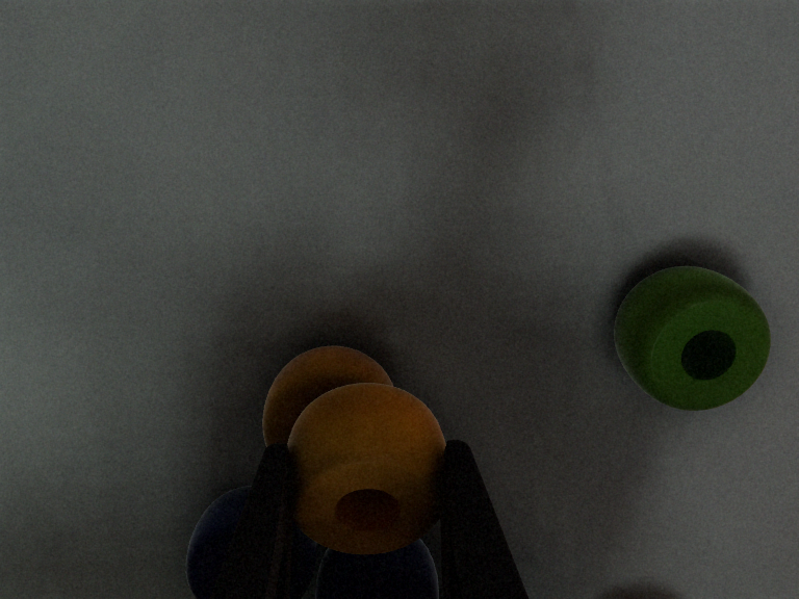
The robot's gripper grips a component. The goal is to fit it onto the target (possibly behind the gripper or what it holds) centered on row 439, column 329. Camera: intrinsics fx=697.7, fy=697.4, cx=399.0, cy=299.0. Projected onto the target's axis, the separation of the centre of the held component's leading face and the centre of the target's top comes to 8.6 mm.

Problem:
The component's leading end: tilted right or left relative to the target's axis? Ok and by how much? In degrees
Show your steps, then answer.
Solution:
Leading end at (366,430)
10 mm back along its center line: (366,471)
If it were straight, that would be at (365,460)
The difference has a component of 2.4 px right
At about 5.78 px/mm, that's 2.4 / 5.78 = 0.4 mm
Its rear end leans asin(0.4 / 10) = 2° that way, so its leading end points left
So: Left, 2°
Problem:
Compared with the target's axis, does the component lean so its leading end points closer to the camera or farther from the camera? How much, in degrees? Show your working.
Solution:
Leading end at (366,430)
10 mm back along its center line: (366,471)
If it were straight, that would be at (365,460)
The difference has a component of 12.7 px farther from the camera
At about 4.99 px/mm, that's 12.7 / 4.99 = 2.5 mm
Its rear end leans asin(2.5 / 10) = 14° that way, so its leading end points closer to the camera
So: Closer, 14°
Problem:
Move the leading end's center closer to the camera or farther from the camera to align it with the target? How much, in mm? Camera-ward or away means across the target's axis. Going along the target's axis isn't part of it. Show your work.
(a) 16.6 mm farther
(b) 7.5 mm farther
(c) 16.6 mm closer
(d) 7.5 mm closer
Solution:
Leading end at (366,430), target at (329,439)
Gap along the axis ≈ 8.6 mm
Pushed straight on, it lands at (366,408)
Its miss has a component of 33.3 px closer to the camera
Scale that way ≈ 4.44 px/mm
Offset = 33.3 / 4.44 = 7.5 mm
So: b
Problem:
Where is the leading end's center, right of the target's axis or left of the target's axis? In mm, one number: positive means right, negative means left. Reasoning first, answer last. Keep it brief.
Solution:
Leading end at (366,430), target at (329,439)
Gap along the axis ≈ 8.6 mm
Pushed straight on, it lands at (366,408)
Its miss has a component of 35.0 px right
Scale that way ≈ 5.04 px/mm
Offset = 35.0 / 5.04 = 6.9 mm
So: 6.9
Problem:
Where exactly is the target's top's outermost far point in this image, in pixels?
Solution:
(325,492)
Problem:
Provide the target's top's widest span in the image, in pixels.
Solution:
125 px
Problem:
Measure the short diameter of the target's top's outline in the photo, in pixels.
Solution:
108 px
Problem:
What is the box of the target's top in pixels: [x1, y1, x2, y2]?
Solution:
[266, 382, 391, 492]
